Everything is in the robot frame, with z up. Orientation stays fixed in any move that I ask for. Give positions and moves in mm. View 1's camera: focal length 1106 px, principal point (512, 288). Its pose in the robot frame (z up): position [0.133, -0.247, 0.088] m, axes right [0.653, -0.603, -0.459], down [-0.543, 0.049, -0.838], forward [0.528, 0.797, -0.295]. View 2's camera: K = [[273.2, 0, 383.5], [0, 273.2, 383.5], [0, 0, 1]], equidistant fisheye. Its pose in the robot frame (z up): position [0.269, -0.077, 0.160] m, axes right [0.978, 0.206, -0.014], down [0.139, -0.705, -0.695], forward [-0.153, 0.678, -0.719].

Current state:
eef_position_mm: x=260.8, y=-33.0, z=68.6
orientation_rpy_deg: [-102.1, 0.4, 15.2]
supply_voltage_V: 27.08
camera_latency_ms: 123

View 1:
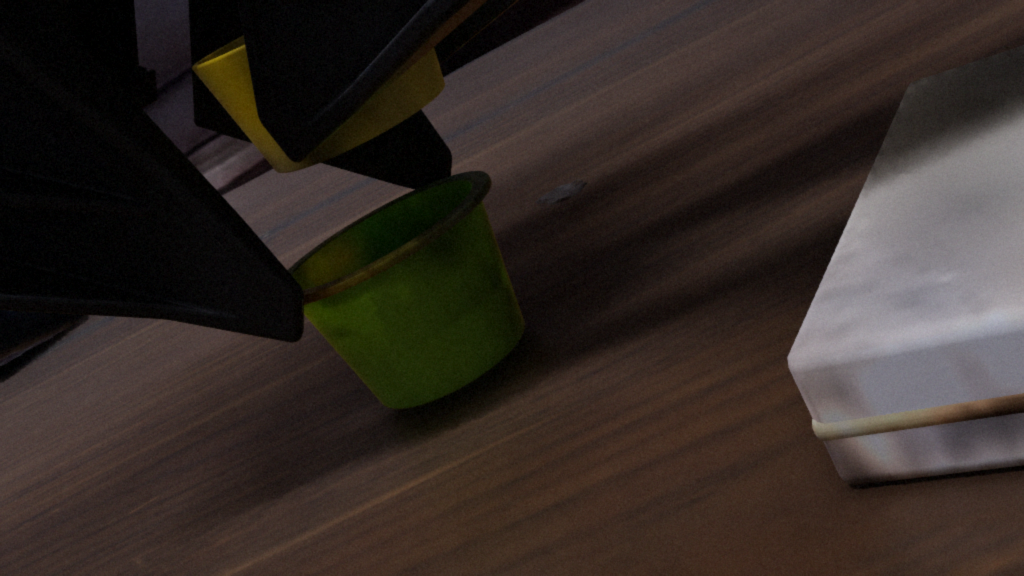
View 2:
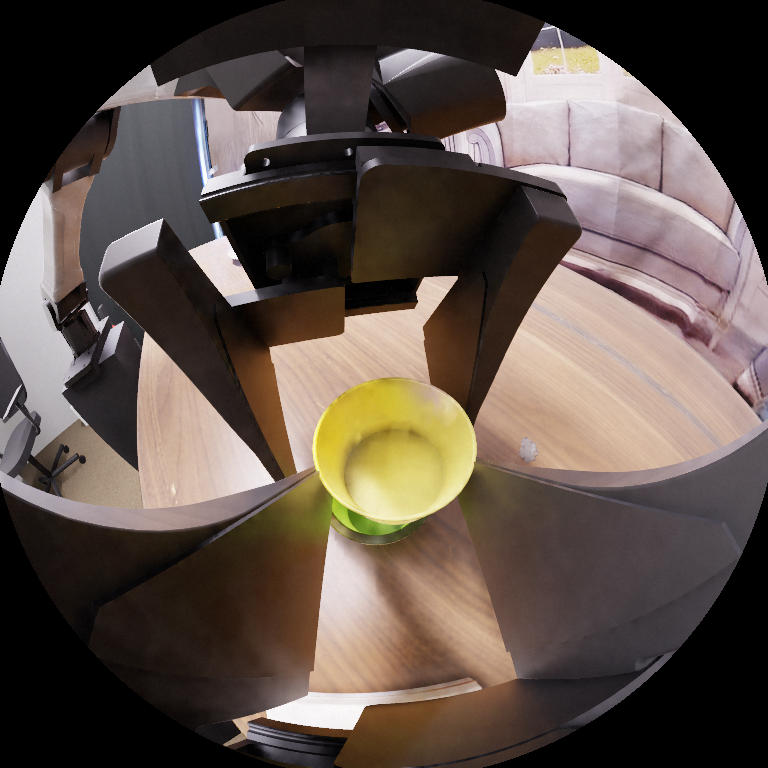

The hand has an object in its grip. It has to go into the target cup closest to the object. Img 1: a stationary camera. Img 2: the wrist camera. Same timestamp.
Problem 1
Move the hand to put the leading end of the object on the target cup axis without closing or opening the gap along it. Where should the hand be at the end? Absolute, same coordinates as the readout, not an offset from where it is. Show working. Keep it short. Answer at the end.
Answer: Now at x=260.8, y=-33.0, z=68.6
Move by x=-8.7, y=1.5, z=0.0
x: 260.8 - 8.7 = 252.1
y: -33.0 + 1.5 = -31.5
z: 68.6 + 0.0 = 68.6
Answer: x=252.1, y=-31.5, z=68.6

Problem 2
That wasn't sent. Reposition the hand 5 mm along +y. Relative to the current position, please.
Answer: x=0.0, y=5.0, z=0.0
